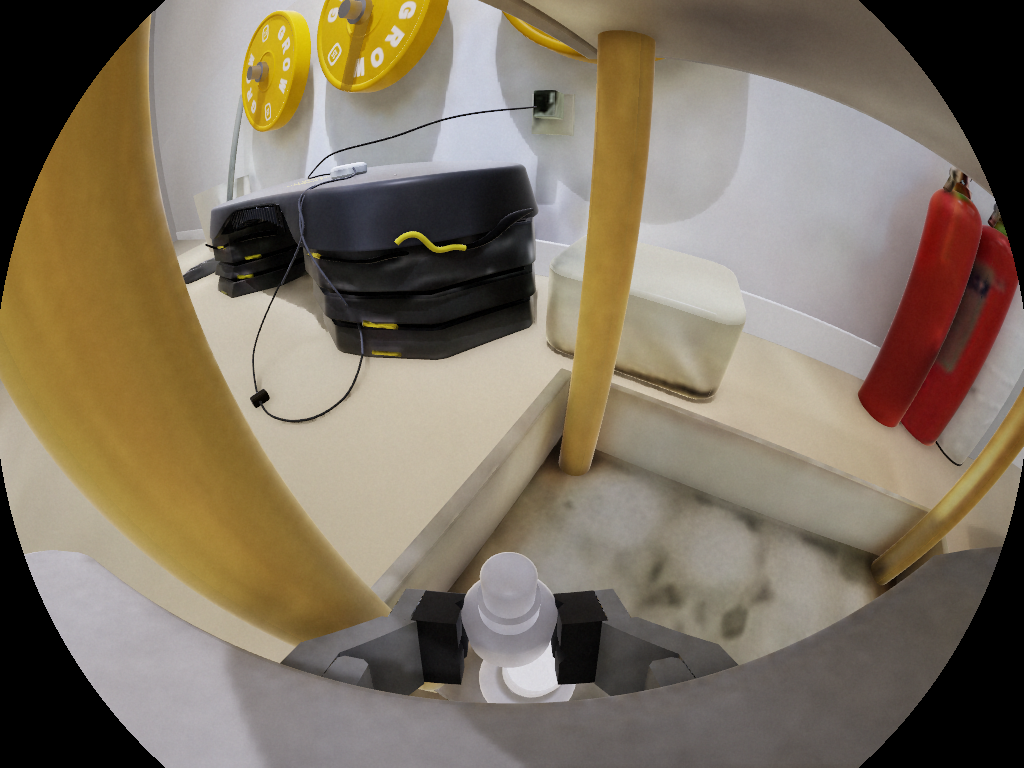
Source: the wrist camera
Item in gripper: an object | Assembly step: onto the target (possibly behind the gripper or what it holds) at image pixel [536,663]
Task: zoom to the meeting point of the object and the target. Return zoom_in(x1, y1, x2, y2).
zoom_in(400, 538, 630, 768)
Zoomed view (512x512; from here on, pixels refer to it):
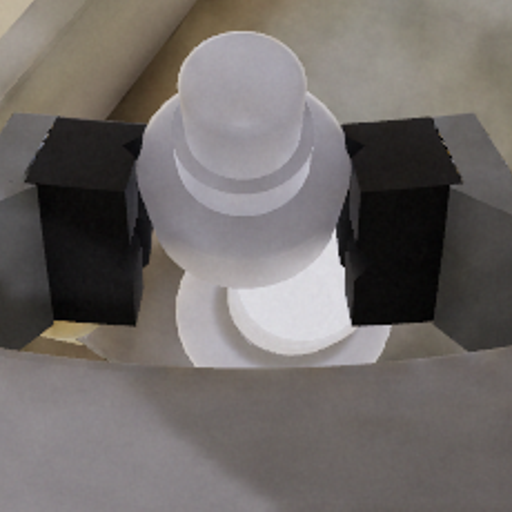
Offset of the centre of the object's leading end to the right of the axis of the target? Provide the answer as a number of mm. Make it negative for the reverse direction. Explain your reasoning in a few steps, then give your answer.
Leading end at (244, 203), target at (304, 280)
Gap along the axis ≈ 2.7 mm
Pushed straight on, it lands at (244, 207)
Its miss has a component of 59.2 px left
Scale that way ≈ 8.62 px/mm
Offset = 59.2 / 8.62 = 6.9 mm
Answer: -6.9
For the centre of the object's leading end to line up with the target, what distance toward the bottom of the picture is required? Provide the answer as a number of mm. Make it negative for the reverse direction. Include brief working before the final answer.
Leading end at (244, 203), target at (304, 280)
Gap along the axis ≈ 2.7 mm
Pushed straight on, it lands at (244, 207)
Its miss has a component of 73.6 px toward the top of the picture
Scale that way ≈ 7.77 px/mm
Offset = 73.6 / 7.77 = 9.5 mm
Answer: 9.5
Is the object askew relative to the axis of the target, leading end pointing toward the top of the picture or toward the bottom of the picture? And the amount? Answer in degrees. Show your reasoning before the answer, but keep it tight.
Leading end at (244, 203)
30 mm back along its center line: (242, 99)
If it were straight, that would be at (244, 134)
The difference has a component of 35.7 px toward the top of the picture
At about 10.71 px/mm, that's 35.7 / 10.71 = 3.3 mm
Its rear end leans asin(3.3 / 30) = 6° that way, so its leading end points toward the bottom of the picture
Answer: Down, 6°
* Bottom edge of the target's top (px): (306, 345)
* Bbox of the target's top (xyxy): [232, 216, 375, 345]
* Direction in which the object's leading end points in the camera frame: [0.00, 0.84, 0.54]
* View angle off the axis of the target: 7°
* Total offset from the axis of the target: 11.7 mm
